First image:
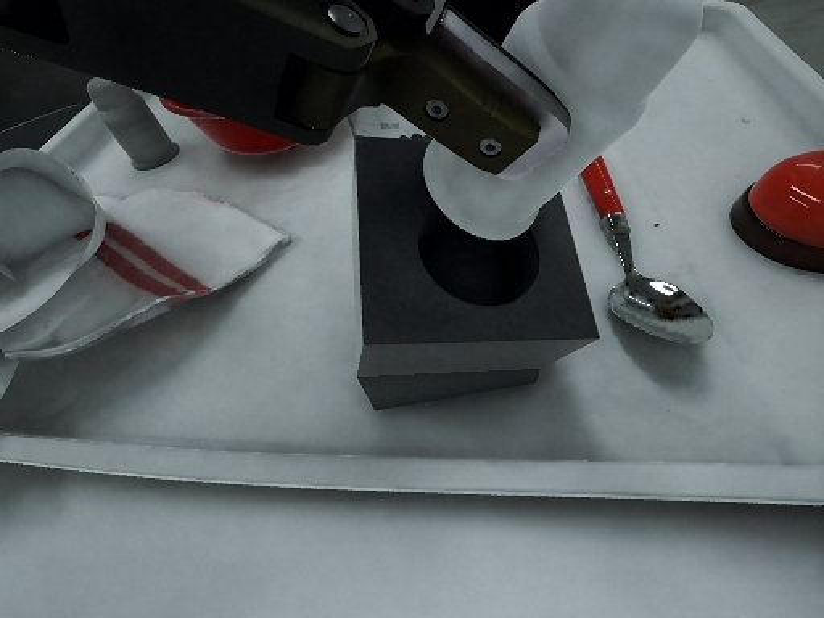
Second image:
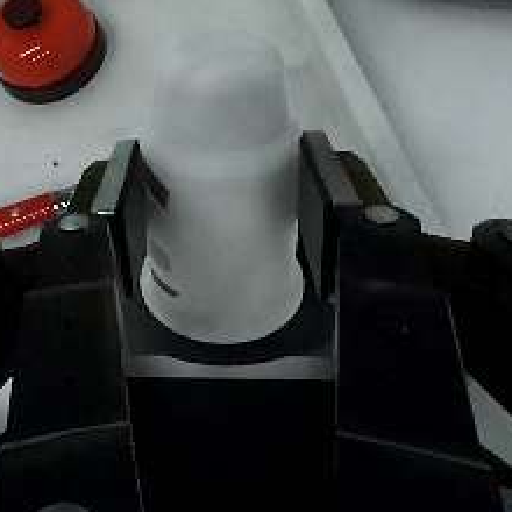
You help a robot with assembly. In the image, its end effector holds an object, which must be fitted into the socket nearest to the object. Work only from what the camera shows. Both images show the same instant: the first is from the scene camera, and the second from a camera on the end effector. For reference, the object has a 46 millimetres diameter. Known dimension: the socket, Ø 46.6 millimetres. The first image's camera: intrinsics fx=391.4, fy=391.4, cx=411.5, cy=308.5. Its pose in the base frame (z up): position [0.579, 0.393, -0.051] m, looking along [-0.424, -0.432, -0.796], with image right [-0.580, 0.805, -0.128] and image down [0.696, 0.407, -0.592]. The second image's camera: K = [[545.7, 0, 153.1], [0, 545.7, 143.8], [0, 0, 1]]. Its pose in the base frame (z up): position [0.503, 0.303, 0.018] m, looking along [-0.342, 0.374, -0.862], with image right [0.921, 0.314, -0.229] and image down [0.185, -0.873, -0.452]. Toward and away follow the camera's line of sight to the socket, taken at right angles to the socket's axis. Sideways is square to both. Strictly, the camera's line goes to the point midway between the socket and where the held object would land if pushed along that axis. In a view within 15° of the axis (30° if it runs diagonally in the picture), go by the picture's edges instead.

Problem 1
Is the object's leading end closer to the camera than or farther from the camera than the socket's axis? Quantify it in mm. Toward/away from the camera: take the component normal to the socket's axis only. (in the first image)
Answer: 16.2 mm farther
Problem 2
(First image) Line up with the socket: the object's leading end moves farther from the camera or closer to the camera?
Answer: closer
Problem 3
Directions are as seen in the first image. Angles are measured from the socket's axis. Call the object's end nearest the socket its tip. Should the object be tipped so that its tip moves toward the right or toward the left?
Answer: Its tip should move toward the right.
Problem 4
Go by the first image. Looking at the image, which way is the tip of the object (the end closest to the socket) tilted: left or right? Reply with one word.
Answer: left
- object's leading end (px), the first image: [482, 182]
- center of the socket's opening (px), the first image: [480, 247]
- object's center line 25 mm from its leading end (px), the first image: [525, 132]
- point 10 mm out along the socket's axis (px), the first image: [489, 232]
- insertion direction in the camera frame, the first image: [-0.17, 0.38, 0.91]
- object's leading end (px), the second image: [220, 277]
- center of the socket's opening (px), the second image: [277, 280]
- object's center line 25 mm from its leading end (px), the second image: [219, 208]
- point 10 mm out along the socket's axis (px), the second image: [280, 261]
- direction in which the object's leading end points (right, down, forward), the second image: [0.07, 0.86, 0.51]
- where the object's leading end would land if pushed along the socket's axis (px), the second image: [220, 301]
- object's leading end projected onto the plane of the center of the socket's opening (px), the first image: [472, 203]
